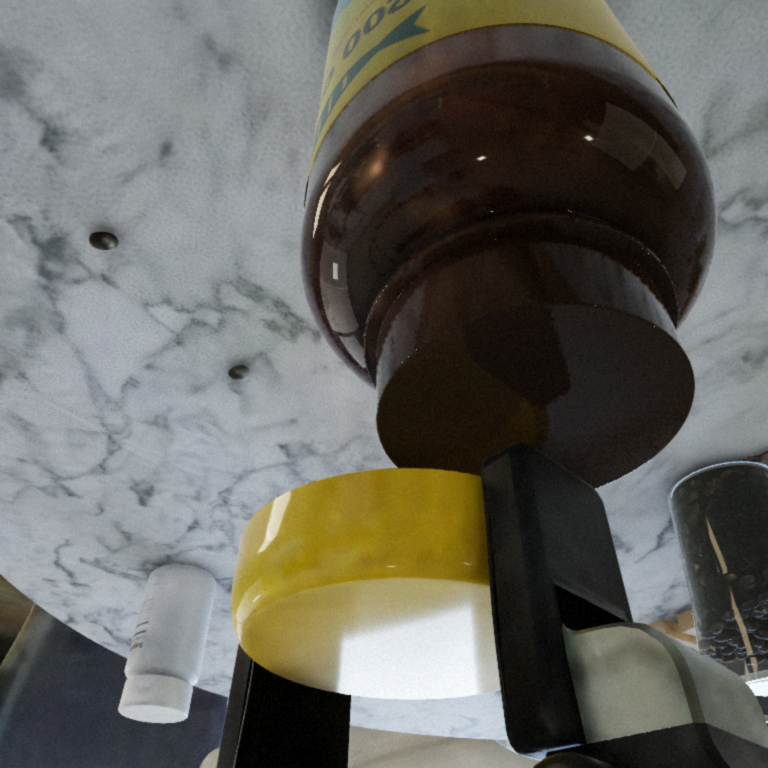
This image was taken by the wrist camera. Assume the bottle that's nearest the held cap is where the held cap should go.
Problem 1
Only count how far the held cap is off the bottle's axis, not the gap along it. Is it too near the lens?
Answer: No
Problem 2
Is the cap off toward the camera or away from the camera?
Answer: away from the camera
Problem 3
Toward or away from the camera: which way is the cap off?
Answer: Away from the camera
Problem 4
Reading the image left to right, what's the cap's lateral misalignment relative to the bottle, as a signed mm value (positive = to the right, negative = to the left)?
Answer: -22.4 mm
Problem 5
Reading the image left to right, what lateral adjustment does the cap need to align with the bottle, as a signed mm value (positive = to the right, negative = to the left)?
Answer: +22.4 mm
